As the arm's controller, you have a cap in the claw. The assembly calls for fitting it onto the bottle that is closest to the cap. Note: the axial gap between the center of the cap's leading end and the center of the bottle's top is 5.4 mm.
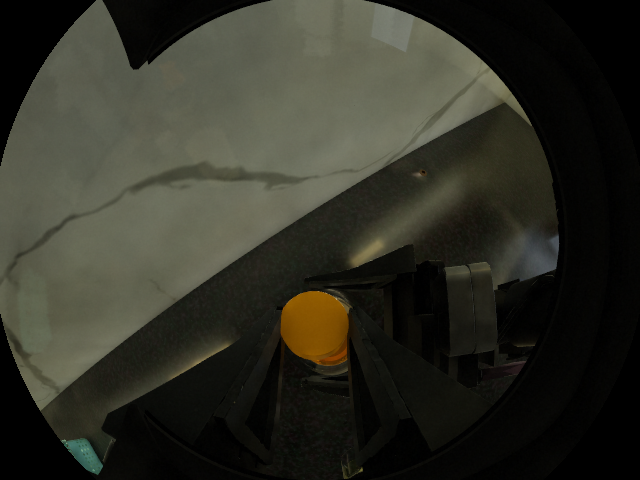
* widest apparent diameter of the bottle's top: 52 px
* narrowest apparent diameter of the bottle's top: 50 px
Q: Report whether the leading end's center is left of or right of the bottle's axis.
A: left
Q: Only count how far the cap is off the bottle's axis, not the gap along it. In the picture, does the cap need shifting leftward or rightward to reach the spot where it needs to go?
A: It needs shifting rightward.
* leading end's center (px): x=314, y=329
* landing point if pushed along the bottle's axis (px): x=314, y=328
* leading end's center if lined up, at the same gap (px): x=330, y=339
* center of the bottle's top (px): x=329, y=338
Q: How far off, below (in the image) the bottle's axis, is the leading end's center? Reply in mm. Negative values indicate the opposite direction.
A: -5
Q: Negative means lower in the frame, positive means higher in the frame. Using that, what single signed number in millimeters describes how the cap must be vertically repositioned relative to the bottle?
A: -5 mm
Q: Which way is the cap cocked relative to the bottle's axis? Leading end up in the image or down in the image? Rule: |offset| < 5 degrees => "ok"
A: down
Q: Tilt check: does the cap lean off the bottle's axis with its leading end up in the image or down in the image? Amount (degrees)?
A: 14.3 degrees down
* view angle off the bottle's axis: 4.1 degrees
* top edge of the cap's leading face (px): x=314, y=299
